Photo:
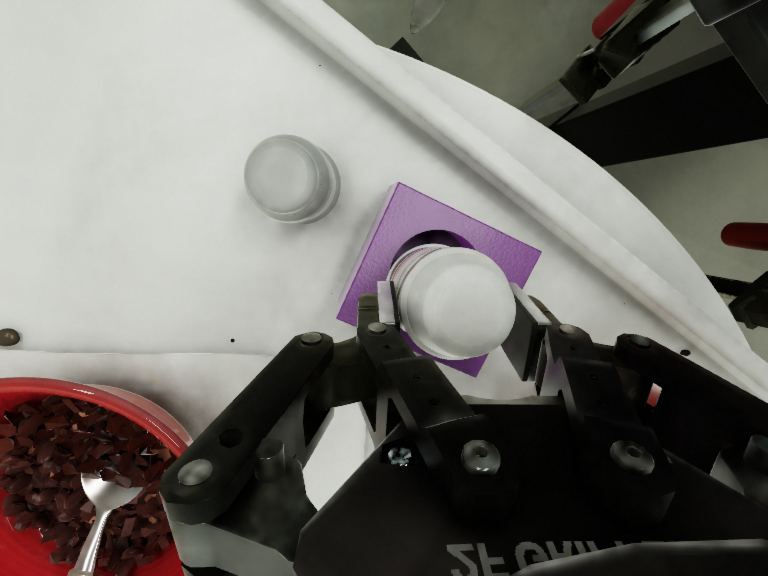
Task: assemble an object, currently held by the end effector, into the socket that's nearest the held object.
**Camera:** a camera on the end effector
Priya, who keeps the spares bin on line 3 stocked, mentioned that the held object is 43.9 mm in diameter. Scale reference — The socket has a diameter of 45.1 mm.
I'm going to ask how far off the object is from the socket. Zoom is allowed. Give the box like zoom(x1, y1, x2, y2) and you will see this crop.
zoom(330, 190, 550, 410)
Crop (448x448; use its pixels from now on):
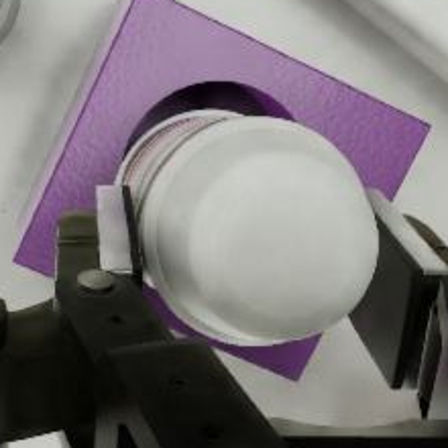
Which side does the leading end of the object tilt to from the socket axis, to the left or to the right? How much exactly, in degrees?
1° right
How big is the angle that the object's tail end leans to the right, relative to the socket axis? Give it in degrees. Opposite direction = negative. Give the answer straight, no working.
-1
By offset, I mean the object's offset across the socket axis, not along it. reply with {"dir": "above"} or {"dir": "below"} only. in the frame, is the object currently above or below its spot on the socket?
{"dir": "below"}
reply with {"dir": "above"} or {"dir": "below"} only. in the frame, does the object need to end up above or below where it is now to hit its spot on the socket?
{"dir": "above"}
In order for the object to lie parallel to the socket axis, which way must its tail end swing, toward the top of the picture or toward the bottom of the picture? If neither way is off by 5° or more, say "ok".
Down
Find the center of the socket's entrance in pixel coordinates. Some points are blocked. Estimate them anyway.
[216, 178]
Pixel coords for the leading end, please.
[207, 206]
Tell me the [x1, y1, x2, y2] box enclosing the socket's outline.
[120, 81, 311, 270]
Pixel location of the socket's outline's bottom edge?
[214, 271]
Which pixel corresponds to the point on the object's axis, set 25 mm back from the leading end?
[228, 217]
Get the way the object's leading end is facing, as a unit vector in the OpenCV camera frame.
[-0.05, -0.08, 1.00]
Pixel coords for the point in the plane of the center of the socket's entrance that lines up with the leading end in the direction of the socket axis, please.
[202, 201]
